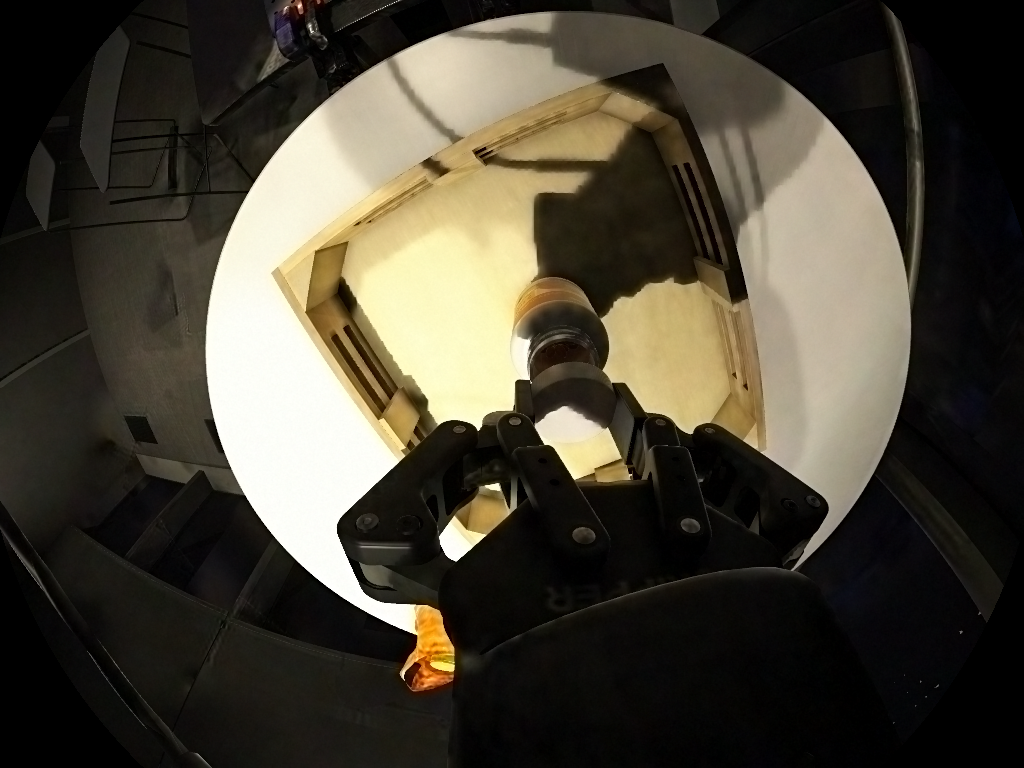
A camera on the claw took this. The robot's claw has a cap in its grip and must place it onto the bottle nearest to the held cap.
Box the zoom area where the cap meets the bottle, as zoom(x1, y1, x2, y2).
zoom(500, 320, 650, 470)
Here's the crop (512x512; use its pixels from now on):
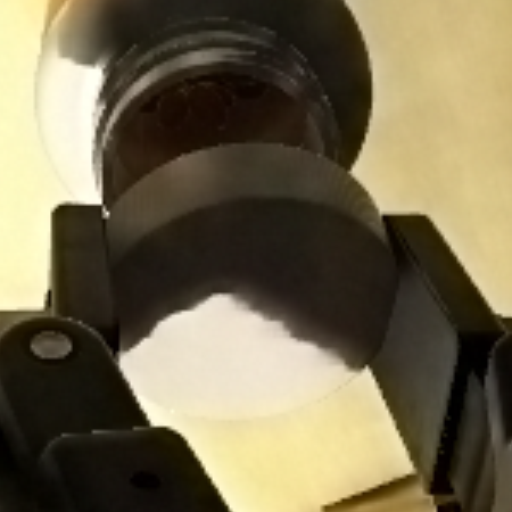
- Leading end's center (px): (239, 263)
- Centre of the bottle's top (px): (219, 173)
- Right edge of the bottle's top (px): (337, 149)
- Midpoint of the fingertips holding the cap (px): (236, 268)
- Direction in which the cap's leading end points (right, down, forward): [0.00, -0.63, 0.78]
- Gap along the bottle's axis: 17 mm
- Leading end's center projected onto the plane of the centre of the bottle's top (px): (227, 204)
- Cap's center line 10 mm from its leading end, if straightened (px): (247, 301)
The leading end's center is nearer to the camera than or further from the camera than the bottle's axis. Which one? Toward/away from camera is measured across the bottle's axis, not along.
Further
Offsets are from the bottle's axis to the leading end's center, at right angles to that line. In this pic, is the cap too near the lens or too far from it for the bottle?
Too far
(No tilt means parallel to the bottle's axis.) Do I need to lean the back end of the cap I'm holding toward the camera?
Yes.
